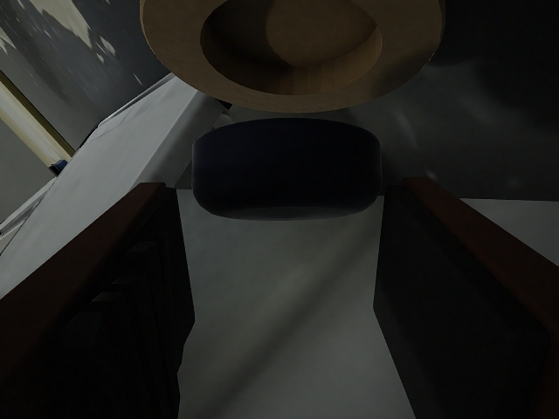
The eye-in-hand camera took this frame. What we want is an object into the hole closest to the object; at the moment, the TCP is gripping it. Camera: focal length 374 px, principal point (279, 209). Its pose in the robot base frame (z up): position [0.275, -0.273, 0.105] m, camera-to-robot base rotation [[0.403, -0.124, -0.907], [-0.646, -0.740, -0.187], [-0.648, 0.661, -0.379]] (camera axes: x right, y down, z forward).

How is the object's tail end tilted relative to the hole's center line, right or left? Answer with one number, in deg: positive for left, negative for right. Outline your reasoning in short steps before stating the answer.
Leading end at (285, 149)
10 mm back along its center line: (286, 202)
If it were straight, that would be at (283, 201)
The difference has a component of 3.2 px right
At about 5.5 px/mm, that's 3.2 / 5.5 = 0.6 mm
Its tail end leans asin(0.6 / 10) = 3° that way, so its leading end points left
Final answer: -3
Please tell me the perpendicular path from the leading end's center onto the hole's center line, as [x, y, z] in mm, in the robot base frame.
[-1.6, -0.7, -0.6]
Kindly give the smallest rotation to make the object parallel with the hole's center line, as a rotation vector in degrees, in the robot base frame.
[-4, 1, 1]
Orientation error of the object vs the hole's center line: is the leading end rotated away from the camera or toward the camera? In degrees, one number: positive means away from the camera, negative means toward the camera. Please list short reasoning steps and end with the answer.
If it were straight, the object would be seen about 71° from end-on
It's seen about 74° from end-on
Its tail end leans 74 - 71 = 3° away from the camera, so its leading end points toward the camera
Final answer: -3
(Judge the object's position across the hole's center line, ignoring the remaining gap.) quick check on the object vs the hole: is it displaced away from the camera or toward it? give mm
toward the camera, 1.9 mm
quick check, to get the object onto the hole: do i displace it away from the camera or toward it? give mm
away from the camera, 1.9 mm
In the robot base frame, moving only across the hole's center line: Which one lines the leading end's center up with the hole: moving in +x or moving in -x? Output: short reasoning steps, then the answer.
Move right ≈ 0.1 mm, along [0.41, -0.67, -0.62]
Move away from the camera ≈ 1.9 mm, along [-0.91, -0.31, -0.26]
x: 0.1 × 0.41 + 1.9 × -0.91 = -1.7 mm
Final answer: -x
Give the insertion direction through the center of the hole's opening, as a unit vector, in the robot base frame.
[-0.02, 0.67, -0.74]
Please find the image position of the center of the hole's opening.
(290, 53)
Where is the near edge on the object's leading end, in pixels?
(287, 115)
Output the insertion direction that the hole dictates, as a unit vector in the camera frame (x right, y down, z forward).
[0.04, -0.98, 0.17]
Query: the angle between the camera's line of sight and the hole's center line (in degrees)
57°
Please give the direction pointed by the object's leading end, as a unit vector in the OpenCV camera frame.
[-0.02, -0.99, 0.12]
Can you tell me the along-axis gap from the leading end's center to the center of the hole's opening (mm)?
20.6 mm
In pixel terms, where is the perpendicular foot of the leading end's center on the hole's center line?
(286, 152)
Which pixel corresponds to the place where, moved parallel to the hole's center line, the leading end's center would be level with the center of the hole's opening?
(289, 47)
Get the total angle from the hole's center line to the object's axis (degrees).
4°
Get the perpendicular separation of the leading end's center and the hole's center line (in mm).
1.9 mm
